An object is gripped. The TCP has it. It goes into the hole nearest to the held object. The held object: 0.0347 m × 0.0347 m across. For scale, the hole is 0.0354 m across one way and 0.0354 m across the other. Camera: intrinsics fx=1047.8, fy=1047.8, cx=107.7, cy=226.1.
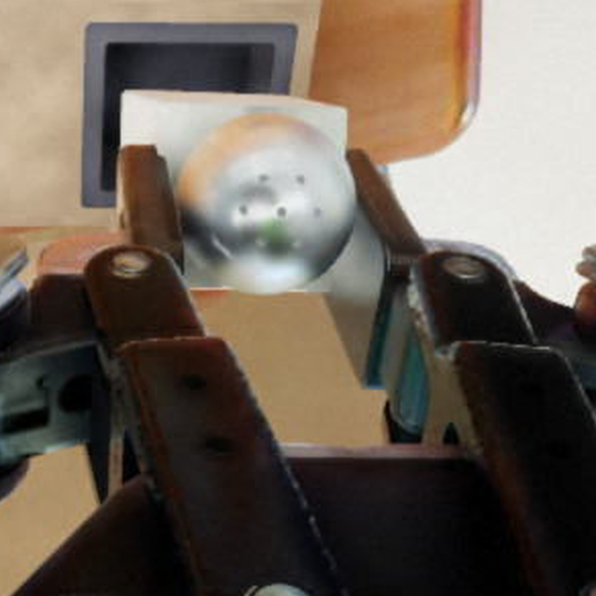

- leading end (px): (202, 177)
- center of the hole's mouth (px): (184, 119)
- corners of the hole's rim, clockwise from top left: (105, 42), (276, 42), (257, 190), (100, 191)
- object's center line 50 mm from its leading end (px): (243, 195)
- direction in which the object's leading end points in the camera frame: [-0.04, -0.10, 0.99]
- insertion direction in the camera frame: [-0.08, -0.54, 0.84]
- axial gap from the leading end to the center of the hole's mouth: 1.3 cm
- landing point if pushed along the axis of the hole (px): (193, 146)
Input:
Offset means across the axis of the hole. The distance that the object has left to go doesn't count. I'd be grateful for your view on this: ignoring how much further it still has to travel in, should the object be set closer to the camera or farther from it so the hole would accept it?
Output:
closer
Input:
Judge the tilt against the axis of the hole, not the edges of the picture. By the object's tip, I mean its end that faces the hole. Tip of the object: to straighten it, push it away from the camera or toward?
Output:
Toward
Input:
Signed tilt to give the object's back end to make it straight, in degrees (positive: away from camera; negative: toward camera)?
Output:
+26°
